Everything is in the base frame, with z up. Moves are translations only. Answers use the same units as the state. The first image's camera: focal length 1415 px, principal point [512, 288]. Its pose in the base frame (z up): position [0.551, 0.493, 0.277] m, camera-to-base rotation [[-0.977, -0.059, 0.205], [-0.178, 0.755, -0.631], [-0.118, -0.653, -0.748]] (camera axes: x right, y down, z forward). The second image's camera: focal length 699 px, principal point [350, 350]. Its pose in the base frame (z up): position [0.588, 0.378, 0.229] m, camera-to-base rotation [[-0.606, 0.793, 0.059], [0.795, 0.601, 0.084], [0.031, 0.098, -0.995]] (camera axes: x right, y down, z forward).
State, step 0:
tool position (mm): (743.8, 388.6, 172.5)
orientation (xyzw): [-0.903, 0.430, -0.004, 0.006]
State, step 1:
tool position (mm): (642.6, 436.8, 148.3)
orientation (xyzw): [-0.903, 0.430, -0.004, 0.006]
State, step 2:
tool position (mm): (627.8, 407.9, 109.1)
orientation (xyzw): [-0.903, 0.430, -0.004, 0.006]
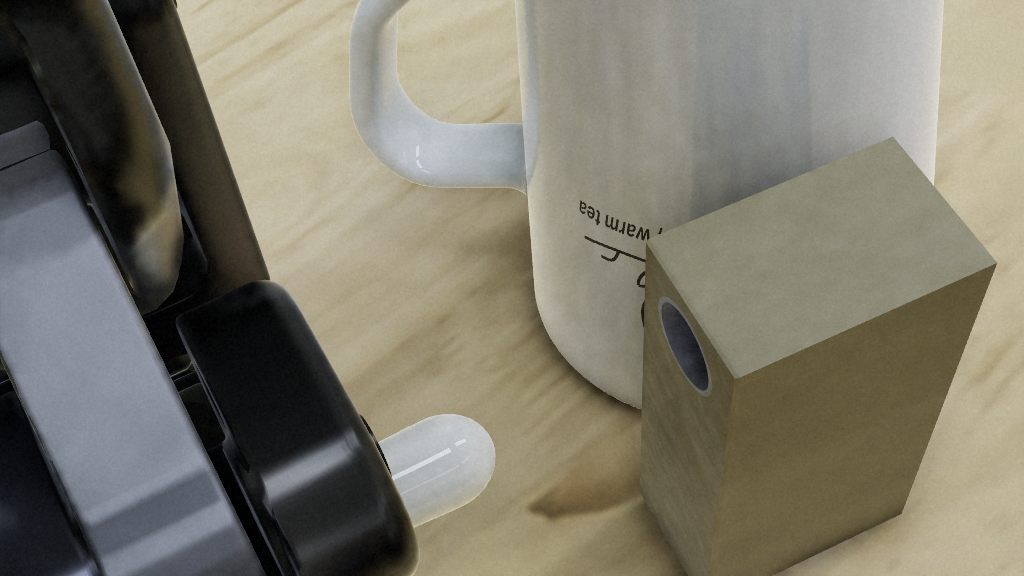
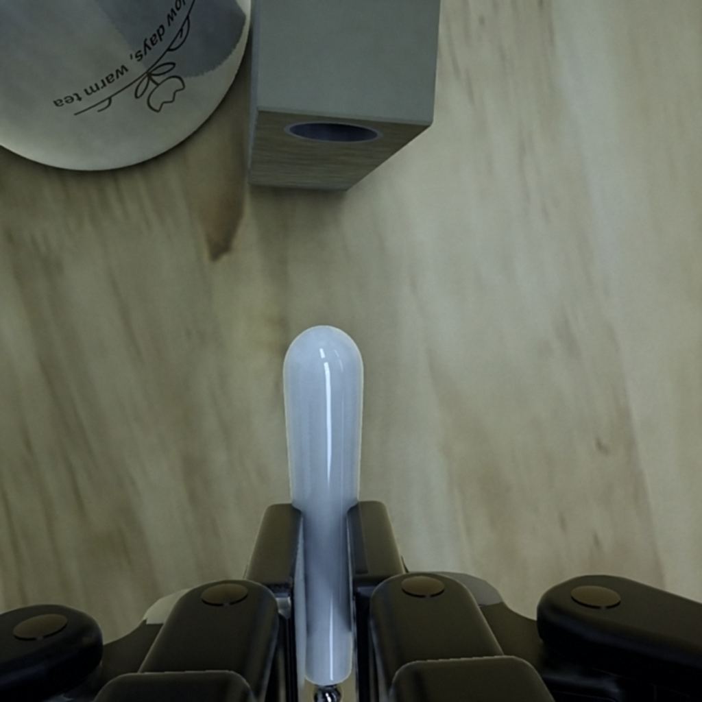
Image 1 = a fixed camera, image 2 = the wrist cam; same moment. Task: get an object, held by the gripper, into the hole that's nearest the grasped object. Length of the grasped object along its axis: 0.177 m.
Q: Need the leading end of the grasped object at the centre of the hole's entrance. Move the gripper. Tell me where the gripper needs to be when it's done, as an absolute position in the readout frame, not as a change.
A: (601.8, 390.4, 111.5)
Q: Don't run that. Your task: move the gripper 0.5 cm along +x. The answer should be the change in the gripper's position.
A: (5.0, 0.0, 0.0)
